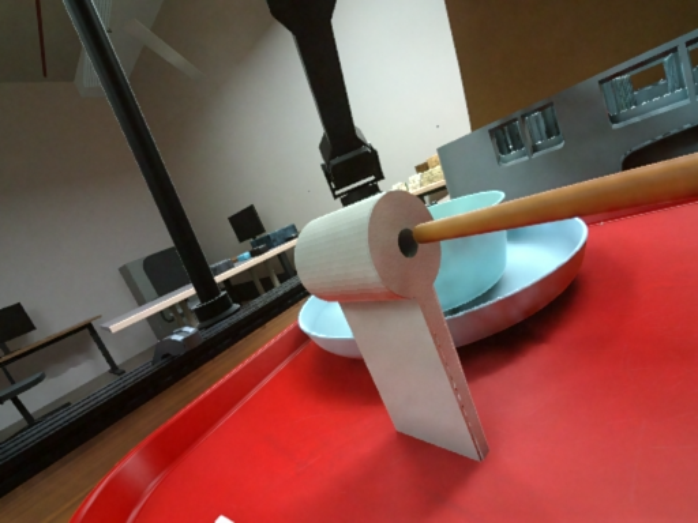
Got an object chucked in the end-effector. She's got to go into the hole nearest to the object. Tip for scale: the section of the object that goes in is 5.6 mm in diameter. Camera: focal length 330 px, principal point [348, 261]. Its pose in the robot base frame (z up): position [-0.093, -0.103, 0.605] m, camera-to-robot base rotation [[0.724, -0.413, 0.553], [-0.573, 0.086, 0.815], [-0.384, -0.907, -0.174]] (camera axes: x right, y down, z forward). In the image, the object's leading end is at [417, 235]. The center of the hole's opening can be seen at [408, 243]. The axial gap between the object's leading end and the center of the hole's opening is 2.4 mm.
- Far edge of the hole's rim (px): [417, 240]
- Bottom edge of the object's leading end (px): [419, 244]
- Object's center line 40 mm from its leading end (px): [607, 194]
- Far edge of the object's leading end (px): [423, 233]
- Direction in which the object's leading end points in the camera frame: [-0.63, 0.11, 0.77]
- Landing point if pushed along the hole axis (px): [410, 236]
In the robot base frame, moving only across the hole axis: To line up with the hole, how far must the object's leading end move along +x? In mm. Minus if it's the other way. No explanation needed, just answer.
-1.6
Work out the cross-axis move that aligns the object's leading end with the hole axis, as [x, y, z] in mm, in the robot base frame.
[-1.6, -0.1, -1.2]
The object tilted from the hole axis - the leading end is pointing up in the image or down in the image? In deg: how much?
Up, 1°
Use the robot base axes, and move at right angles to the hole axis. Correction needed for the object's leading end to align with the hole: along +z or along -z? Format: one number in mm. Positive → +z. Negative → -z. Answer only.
-1.2
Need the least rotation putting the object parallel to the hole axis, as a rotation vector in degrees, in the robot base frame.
[-1, 0, 0]
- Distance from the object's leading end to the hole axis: 2.0 mm
